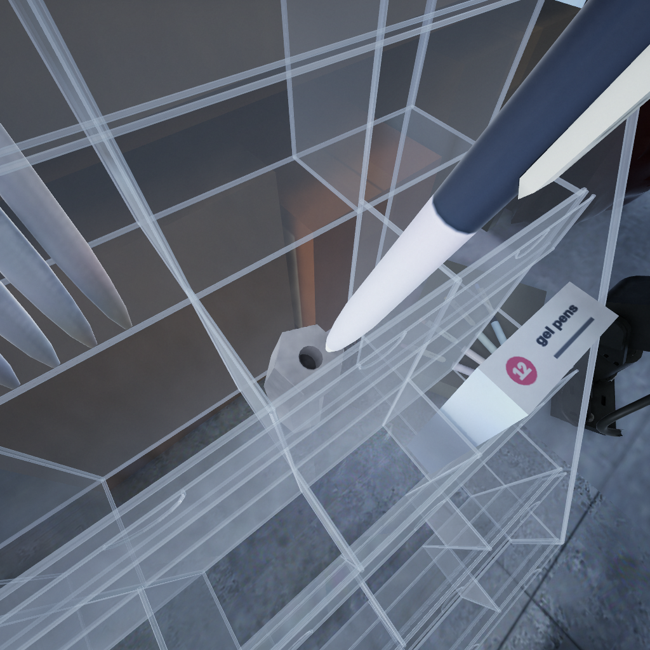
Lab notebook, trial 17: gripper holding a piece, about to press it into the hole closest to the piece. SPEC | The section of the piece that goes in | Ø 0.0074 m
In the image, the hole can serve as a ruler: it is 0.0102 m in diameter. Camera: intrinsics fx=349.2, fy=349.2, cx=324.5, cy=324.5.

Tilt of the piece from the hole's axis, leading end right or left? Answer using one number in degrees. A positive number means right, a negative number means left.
-1
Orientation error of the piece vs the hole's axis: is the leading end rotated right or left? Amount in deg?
1 deg left
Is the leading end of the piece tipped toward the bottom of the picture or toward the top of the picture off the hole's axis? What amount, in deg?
1 deg down
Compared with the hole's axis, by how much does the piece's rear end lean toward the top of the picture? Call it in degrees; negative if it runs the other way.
1
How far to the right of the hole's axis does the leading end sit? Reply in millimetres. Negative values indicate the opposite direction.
2.4
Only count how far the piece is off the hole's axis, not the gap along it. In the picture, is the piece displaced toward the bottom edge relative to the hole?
Yes
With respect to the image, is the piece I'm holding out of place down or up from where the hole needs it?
down
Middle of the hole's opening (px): (310, 357)
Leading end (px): (328, 348)
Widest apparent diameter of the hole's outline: 25 px
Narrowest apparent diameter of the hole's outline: 23 px
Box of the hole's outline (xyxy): [298, 345, 322, 369]
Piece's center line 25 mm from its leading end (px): (355, 319)
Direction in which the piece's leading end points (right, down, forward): [-0.31, 0.40, 0.86]
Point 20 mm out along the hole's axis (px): (325, 339)
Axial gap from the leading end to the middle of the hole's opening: 17.0 mm
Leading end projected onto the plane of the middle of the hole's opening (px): (316, 362)
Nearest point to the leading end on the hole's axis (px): (322, 342)
